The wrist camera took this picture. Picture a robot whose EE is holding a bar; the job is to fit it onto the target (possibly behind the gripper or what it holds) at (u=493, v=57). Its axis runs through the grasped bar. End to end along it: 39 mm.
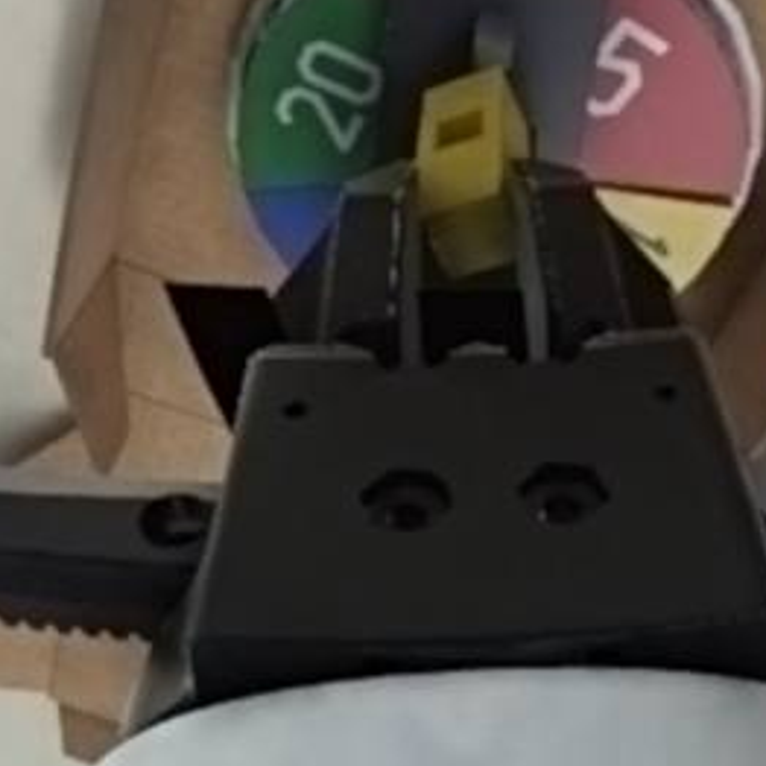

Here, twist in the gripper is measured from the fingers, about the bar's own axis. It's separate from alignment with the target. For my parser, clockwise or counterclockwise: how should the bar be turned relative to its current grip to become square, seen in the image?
clockwise

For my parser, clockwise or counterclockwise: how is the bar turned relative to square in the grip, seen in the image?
counterclockwise

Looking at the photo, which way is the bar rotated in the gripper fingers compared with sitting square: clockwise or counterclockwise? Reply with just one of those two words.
counterclockwise

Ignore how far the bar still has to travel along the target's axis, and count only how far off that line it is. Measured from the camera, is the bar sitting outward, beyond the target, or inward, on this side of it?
Outward

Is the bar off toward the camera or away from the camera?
away from the camera

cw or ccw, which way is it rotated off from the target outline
ccw

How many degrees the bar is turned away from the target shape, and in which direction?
30° counterclockwise

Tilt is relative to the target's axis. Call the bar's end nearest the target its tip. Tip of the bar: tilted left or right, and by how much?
Left by 2°

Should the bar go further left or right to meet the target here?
right

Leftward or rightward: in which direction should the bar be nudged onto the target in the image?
Rightward
